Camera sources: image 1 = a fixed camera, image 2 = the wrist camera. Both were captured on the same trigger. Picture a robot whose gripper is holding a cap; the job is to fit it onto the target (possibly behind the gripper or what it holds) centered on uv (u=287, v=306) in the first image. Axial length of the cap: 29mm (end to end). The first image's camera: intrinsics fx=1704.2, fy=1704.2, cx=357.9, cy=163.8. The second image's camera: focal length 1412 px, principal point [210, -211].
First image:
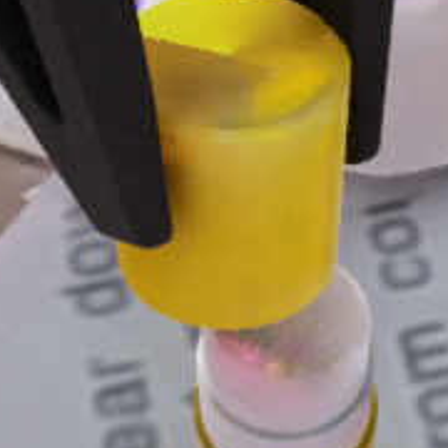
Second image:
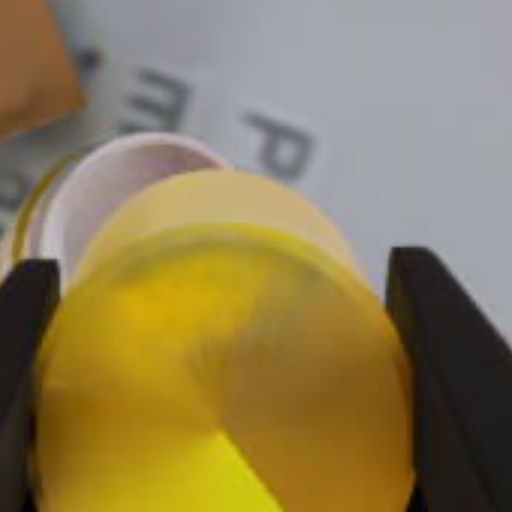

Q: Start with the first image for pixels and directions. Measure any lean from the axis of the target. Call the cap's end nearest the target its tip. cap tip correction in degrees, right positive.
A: 1.6
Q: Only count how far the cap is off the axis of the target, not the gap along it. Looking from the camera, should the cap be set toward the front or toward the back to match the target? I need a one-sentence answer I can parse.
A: It should be set toward the front.
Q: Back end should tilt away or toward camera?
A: toward
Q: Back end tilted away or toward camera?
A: away
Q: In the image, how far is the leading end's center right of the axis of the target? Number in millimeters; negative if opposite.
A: -6.9
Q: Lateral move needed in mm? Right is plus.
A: 6.9 mm
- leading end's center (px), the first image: [228, 247]
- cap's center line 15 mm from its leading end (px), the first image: [228, 153]
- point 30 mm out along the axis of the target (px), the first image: [289, 177]
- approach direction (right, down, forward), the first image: [-0.04, 0.52, 0.85]
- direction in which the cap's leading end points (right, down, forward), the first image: [-0.06, 0.74, 0.68]
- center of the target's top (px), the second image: [162, 242]
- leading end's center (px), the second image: [217, 326]
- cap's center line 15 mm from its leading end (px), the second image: [219, 373]
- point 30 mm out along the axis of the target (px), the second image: [222, 217]
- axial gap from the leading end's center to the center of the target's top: 7.2 mm
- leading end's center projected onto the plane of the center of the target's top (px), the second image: [203, 326]
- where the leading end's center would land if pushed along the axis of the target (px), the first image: [229, 276]
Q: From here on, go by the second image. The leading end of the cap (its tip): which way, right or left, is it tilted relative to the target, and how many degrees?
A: Right, 9.5°
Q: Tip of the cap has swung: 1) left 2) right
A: 2
